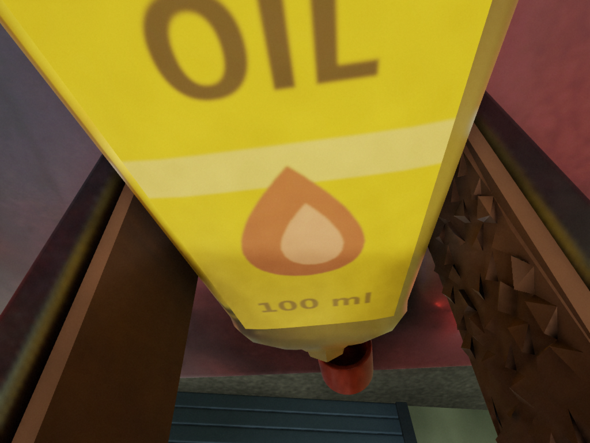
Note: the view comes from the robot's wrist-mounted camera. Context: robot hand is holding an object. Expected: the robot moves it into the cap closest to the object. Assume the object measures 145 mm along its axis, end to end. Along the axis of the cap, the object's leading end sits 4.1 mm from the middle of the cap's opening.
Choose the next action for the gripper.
Swing the object's rear end 16° away from the camera, pivoting on its leading end. Move the object 6.1 mm right. Then slide it straight in.

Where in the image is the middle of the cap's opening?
(342, 342)

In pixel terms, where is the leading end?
(324, 338)

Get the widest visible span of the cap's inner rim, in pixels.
48 px

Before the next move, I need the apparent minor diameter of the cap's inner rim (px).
43 px

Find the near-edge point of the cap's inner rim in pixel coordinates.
(347, 365)

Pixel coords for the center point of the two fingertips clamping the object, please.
(298, 164)

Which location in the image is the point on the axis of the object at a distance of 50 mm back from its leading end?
(313, 273)

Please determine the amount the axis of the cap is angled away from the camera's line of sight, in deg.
32°

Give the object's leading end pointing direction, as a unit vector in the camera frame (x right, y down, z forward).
[0.13, 0.59, 0.80]

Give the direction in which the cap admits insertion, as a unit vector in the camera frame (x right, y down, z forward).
[0.17, 0.78, 0.60]

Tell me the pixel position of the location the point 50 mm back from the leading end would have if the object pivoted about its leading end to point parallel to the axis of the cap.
(302, 231)
